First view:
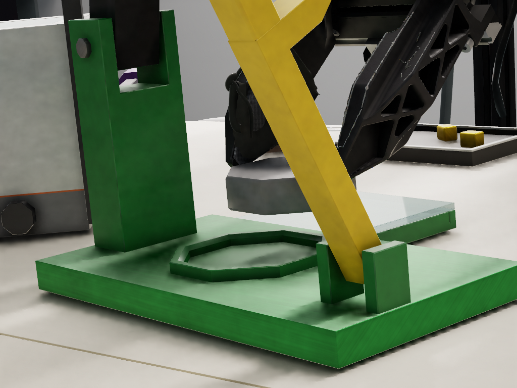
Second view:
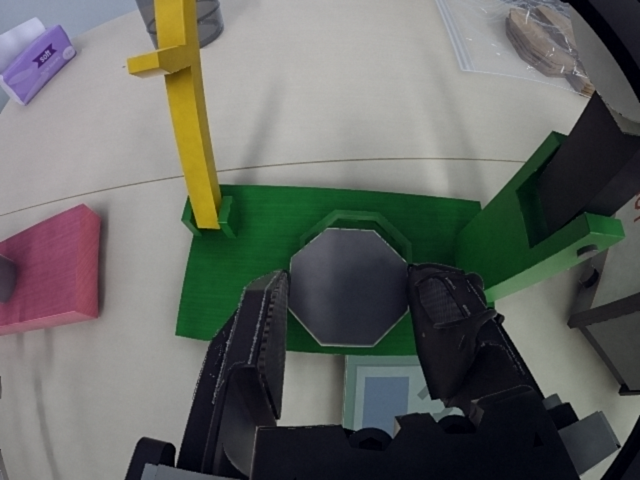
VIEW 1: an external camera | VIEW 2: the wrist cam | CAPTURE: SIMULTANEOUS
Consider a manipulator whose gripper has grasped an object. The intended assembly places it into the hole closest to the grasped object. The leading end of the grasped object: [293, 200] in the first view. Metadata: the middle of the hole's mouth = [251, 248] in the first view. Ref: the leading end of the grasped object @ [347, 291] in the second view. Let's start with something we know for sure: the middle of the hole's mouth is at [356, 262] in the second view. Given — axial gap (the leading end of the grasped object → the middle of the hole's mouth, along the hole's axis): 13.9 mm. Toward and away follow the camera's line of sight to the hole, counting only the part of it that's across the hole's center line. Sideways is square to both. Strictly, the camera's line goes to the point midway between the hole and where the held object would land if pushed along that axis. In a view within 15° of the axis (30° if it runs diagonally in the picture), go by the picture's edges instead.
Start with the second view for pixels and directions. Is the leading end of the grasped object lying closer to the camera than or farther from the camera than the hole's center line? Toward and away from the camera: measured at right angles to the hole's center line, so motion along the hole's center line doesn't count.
closer

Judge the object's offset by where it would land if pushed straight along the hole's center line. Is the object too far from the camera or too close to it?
Too close to the camera, by 17.4 mm.
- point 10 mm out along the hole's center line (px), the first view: [248, 219]
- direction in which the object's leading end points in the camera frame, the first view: [0.09, 0.98, 0.19]
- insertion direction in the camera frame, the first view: [0.09, 0.98, 0.19]
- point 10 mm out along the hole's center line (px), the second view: [358, 255]
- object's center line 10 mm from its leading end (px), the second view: [349, 285]
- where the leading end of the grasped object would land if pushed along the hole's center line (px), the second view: [344, 297]
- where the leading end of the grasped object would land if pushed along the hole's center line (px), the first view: [297, 239]
